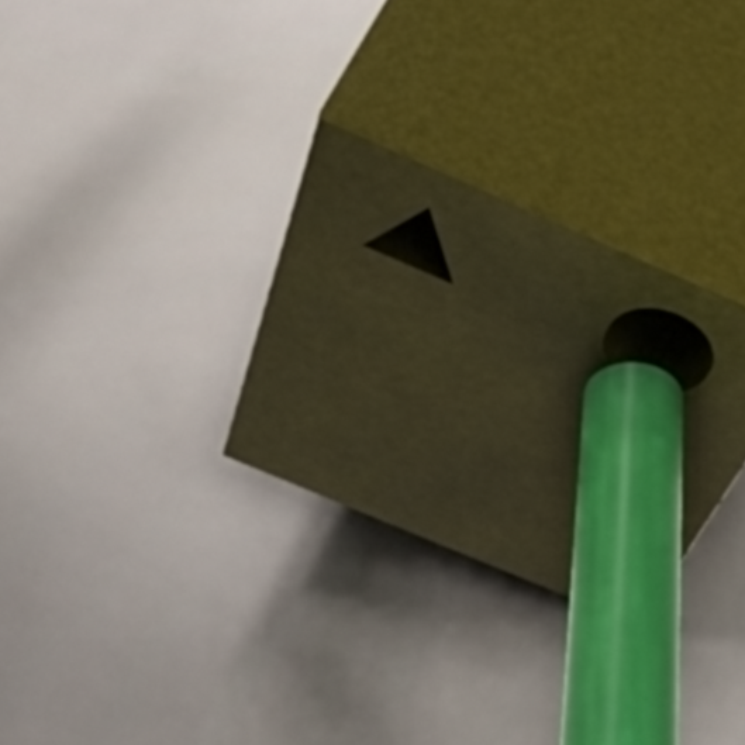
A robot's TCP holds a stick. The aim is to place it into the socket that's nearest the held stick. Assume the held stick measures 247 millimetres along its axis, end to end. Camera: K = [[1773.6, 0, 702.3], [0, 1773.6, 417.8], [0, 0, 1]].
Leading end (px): [633, 397]
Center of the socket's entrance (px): [658, 351]
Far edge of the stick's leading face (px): [623, 429]
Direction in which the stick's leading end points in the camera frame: [0.01, -0.74, 0.68]
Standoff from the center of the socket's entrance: 1 mm
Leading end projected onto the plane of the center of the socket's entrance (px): [636, 388]
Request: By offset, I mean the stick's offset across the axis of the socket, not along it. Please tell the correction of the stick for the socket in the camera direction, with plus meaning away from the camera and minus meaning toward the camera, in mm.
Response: -5 mm
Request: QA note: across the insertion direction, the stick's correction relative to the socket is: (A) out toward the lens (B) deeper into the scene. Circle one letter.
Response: A
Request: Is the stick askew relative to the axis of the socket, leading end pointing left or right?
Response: Left
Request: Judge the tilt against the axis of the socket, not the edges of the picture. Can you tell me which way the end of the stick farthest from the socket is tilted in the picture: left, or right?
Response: Right
